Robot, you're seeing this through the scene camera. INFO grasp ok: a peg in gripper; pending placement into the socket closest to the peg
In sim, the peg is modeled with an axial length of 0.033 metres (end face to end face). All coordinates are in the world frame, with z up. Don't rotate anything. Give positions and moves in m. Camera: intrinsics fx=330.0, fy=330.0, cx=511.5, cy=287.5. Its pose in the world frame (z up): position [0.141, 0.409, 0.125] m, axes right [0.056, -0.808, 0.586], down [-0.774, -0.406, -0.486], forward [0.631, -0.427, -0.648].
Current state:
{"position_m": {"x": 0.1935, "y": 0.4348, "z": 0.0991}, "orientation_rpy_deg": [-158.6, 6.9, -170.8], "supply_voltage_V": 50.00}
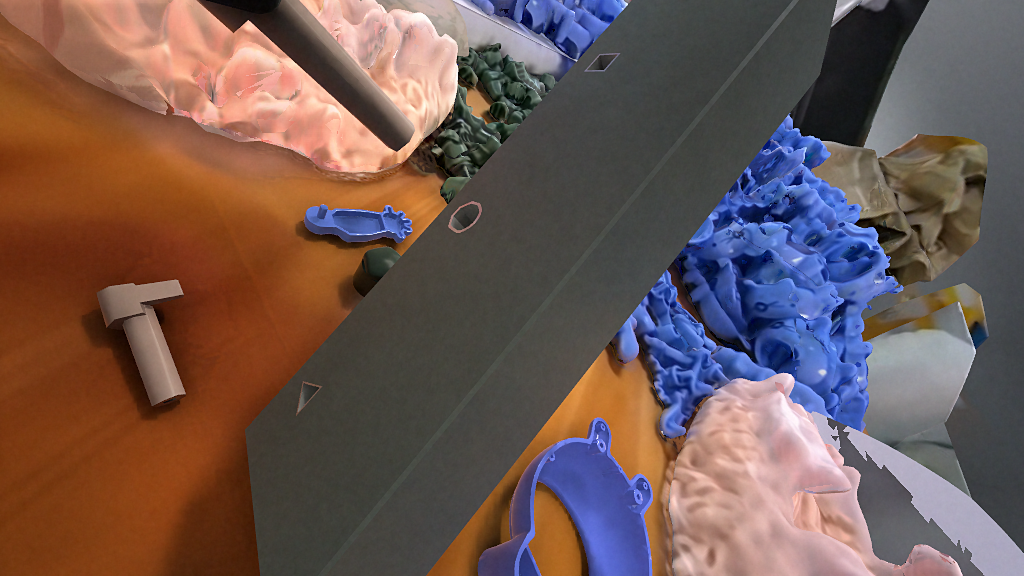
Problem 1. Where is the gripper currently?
{"x": 0.1935, "y": 0.4348, "z": 0.0991}

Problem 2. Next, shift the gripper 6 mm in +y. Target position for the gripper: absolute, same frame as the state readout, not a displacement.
{"x": 0.1935, "y": 0.4408, "z": 0.0991}

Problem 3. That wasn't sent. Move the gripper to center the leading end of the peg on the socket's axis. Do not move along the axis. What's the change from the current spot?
{"x": 0.0020, "y": 0.0012, "z": -0.0019}
